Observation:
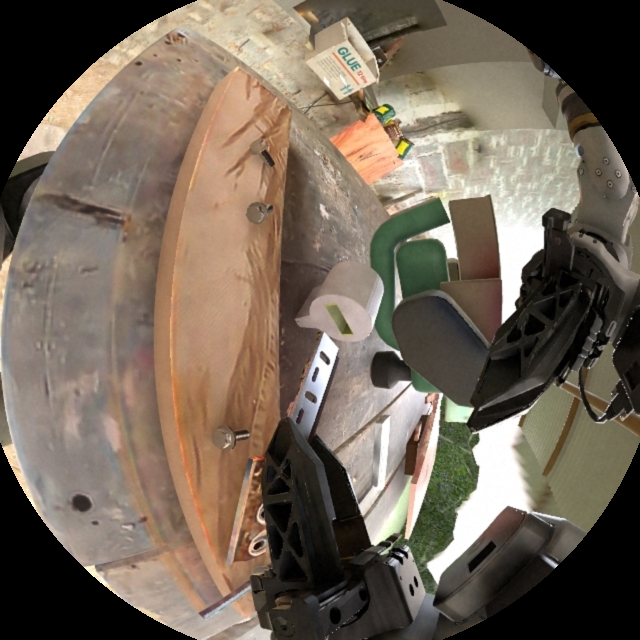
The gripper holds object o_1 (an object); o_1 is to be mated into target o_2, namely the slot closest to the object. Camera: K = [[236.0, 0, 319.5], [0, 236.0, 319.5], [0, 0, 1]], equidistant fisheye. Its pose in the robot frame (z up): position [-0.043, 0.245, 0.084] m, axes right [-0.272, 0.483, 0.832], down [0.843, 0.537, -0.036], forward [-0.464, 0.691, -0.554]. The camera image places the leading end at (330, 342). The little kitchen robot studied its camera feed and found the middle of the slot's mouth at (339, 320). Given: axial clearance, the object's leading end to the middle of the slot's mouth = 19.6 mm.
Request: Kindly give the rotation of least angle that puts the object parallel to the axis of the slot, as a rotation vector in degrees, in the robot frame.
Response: [0, 1, -7]

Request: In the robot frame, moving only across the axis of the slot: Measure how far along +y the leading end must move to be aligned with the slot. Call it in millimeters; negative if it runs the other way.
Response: 0.2

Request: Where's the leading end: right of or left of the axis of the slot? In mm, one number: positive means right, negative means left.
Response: 0.3

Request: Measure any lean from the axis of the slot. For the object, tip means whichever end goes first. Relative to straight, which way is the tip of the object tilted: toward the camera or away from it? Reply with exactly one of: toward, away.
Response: toward

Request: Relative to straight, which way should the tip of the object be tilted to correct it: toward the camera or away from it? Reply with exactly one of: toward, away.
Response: away

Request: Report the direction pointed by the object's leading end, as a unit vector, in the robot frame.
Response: [-0.99, 0.10, -0.01]

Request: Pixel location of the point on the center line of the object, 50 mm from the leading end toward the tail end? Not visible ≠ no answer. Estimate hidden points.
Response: (303, 418)

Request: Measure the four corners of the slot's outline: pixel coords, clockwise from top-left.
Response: (325, 306), (337, 304), (352, 333), (341, 334)

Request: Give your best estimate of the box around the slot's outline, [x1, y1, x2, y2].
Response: [325, 304, 352, 334]

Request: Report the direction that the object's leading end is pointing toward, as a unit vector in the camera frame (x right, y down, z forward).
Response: [0.31, -0.78, 0.54]

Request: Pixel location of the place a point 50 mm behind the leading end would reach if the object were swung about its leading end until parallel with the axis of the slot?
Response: (296, 413)

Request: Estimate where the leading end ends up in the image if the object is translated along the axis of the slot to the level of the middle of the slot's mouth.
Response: (340, 320)

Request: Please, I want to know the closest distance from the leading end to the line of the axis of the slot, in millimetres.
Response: 0.5 mm
